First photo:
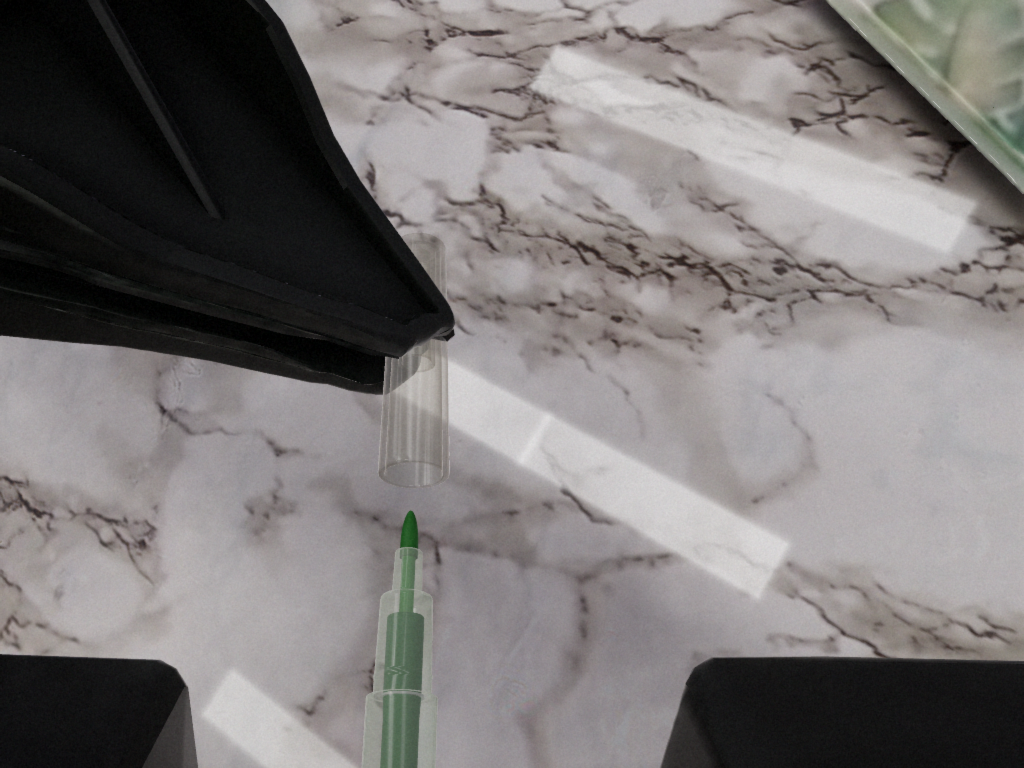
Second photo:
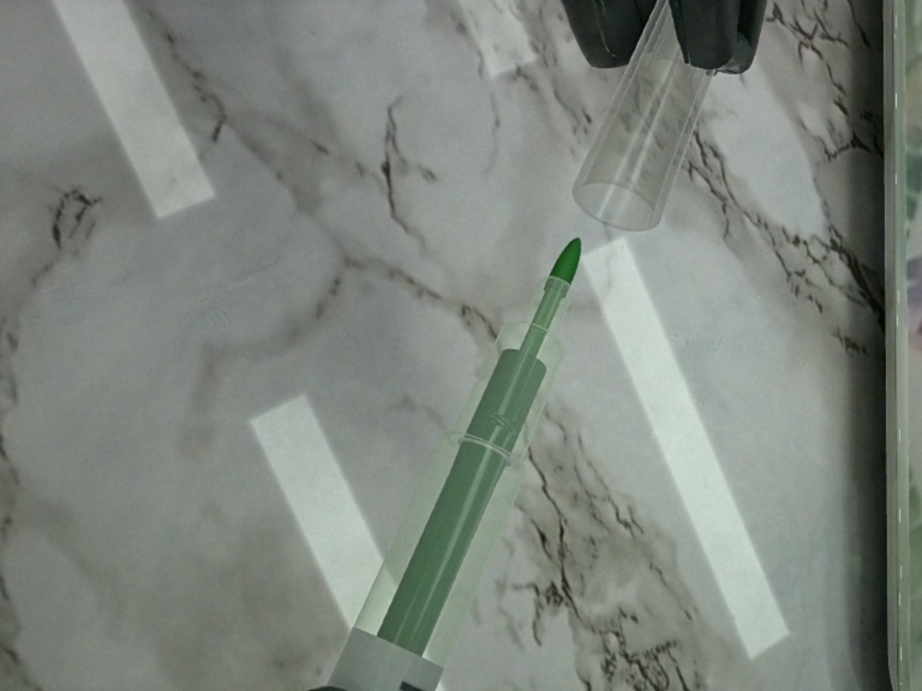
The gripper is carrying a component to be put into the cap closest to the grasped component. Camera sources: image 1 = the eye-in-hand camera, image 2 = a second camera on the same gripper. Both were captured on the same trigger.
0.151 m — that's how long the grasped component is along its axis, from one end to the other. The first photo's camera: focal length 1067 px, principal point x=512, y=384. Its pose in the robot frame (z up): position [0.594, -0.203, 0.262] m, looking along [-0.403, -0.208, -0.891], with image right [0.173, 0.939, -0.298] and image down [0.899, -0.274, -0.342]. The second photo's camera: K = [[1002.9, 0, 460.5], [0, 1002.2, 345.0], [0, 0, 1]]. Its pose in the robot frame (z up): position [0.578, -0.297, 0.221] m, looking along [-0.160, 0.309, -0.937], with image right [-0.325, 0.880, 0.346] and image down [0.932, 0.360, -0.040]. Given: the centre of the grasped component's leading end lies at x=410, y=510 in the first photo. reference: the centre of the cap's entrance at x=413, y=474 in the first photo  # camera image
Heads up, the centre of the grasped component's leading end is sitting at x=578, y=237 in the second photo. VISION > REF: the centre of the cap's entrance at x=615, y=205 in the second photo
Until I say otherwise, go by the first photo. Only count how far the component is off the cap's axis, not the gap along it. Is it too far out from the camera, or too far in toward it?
Too far out from the camera, 3.2 mm.

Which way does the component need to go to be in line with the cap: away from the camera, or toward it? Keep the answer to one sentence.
It needs to go toward the camera.

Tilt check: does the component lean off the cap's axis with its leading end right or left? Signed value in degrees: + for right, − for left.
1

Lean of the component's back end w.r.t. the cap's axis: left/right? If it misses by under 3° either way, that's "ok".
ok
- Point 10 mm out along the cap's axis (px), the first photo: x=412, y=539
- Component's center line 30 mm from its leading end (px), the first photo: x=401, y=719
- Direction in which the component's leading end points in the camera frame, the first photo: [0.00, -0.88, 0.48]
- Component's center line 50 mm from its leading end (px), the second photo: x=391, y=664
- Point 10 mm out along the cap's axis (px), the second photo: x=584, y=282
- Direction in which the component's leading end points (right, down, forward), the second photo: [0.40, -0.86, 0.32]
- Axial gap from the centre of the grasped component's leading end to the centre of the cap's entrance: 4.4 mm
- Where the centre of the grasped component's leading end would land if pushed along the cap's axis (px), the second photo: x=592, y=205
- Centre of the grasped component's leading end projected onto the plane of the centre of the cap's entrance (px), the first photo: x=411, y=483

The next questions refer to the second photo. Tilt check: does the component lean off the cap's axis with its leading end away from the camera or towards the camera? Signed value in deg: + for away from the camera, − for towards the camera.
1

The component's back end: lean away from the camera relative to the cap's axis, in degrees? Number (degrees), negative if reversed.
-1
